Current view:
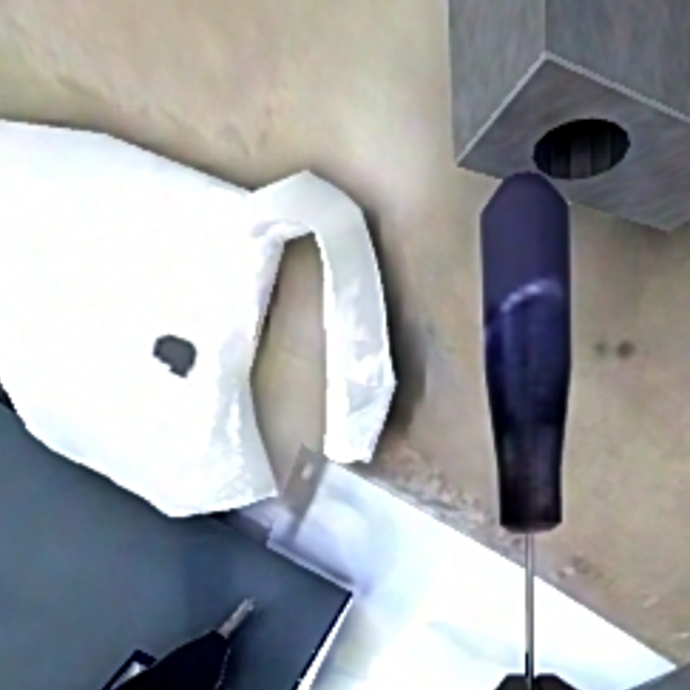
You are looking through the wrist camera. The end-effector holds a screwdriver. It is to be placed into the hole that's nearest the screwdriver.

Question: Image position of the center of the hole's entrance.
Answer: (580, 151)
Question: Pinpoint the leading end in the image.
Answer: (524, 190)
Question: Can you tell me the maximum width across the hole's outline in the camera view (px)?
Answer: 98 px
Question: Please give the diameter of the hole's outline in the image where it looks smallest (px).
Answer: 58 px
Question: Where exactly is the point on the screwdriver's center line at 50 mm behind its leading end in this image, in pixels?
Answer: (528, 492)
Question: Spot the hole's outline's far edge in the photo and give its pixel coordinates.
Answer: (578, 179)
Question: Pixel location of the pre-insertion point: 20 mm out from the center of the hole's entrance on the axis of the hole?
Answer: (579, 282)
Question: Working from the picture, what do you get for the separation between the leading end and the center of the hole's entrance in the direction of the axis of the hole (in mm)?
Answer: 7 mm
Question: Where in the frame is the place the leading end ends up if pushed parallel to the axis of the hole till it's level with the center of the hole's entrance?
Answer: (524, 144)
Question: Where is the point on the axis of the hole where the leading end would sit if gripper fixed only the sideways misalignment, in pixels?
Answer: (580, 196)
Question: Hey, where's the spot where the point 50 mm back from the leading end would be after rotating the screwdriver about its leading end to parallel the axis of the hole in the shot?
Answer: (527, 493)
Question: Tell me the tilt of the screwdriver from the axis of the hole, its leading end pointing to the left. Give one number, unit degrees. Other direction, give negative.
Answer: 0
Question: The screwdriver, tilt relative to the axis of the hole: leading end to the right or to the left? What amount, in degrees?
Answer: 0 deg
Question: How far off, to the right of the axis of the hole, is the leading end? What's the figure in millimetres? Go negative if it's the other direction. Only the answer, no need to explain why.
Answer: -10
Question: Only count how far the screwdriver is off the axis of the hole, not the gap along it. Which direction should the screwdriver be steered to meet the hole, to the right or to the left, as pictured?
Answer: It should be steered to the right.
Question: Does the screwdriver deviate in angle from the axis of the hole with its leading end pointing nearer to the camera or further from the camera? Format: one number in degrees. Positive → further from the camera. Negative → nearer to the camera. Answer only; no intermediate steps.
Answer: 4
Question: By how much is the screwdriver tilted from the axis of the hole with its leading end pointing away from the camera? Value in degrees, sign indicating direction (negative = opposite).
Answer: 4
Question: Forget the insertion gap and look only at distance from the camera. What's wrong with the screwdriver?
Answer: Too close to the camera.
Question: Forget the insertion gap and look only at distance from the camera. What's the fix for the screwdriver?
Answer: Move it away from the camera.
